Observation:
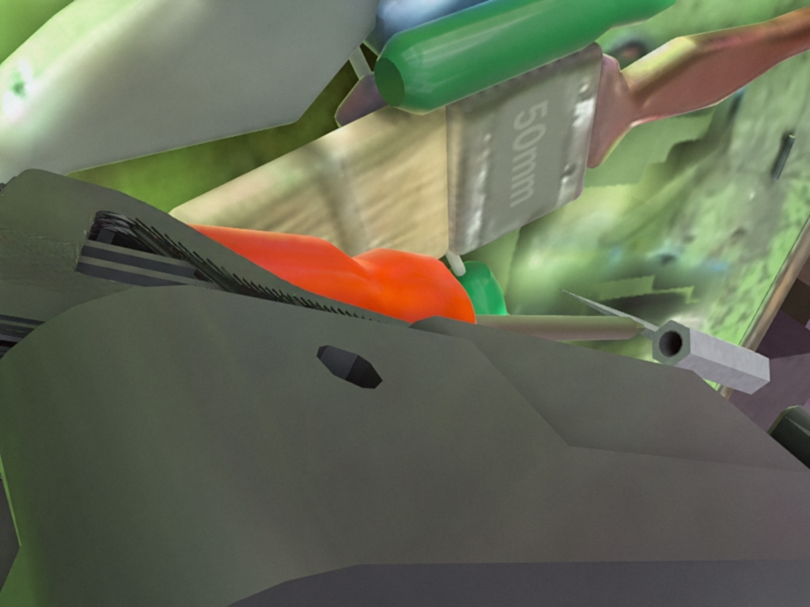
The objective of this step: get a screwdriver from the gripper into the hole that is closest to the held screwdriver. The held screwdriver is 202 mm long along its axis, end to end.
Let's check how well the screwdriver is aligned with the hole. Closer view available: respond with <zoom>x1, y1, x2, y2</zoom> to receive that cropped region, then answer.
<zoom>570, 250, 700, 380</zoom>
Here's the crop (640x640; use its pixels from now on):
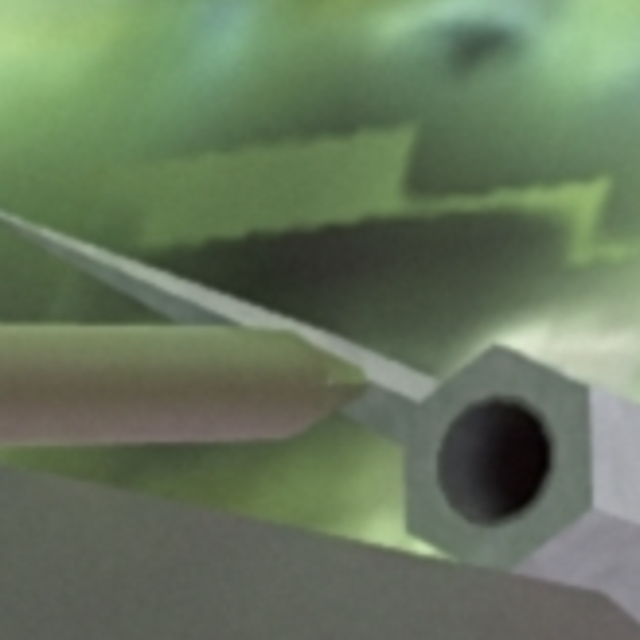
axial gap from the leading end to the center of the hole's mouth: 11.0 mm
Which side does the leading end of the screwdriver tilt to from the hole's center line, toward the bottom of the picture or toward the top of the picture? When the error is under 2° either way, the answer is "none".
up
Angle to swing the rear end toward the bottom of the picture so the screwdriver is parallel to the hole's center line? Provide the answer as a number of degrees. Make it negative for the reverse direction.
-9
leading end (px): (352, 382)
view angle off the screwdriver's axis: 25°
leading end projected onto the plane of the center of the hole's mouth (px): (462, 422)
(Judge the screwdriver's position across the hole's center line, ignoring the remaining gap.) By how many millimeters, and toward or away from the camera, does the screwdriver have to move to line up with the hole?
2.9 mm toward the camera.
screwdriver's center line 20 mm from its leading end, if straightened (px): (135, 304)
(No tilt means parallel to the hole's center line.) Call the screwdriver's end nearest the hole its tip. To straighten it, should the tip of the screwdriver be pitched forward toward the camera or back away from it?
The tip should be pitched forward toward the camera.
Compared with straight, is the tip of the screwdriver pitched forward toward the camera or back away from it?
The tip is pitched back away from the camera.
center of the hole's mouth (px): (496, 460)
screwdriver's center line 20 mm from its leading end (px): (181, 385)
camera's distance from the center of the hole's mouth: 27.1 cm
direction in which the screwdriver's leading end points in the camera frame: [0.64, 0.01, 0.77]
